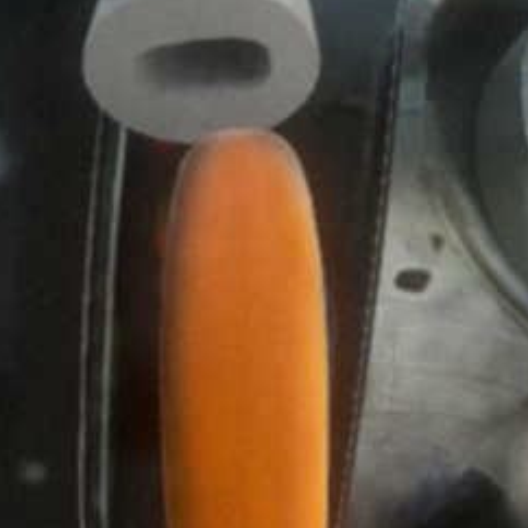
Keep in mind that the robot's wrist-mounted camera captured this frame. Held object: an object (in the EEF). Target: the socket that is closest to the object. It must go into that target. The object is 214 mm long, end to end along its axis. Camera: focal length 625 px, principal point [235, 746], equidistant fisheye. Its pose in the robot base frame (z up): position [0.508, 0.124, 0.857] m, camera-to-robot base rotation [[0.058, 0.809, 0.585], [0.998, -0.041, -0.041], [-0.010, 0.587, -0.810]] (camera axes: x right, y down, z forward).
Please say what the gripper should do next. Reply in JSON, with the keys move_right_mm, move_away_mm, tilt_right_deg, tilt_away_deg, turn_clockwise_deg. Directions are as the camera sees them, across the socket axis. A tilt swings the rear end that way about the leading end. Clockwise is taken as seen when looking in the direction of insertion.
{"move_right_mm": -4.7, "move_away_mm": -0.1, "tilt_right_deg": -1, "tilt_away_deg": -16, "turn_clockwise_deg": 0}
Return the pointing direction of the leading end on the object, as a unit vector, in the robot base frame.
[-0.96, 0.03, -0.27]
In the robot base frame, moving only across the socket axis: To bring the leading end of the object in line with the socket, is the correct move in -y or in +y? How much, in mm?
4.7 mm -y
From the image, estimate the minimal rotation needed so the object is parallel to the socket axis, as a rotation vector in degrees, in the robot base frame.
[0, -16, 0]
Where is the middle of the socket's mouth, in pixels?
[200, 68]
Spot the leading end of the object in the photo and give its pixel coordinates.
[239, 140]
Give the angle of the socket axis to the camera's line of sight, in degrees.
32
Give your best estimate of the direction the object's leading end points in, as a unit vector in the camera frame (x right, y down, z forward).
[-0.02, -0.94, -0.34]
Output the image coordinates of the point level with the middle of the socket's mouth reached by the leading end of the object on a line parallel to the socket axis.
[238, 69]
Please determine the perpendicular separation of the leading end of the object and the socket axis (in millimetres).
4.7
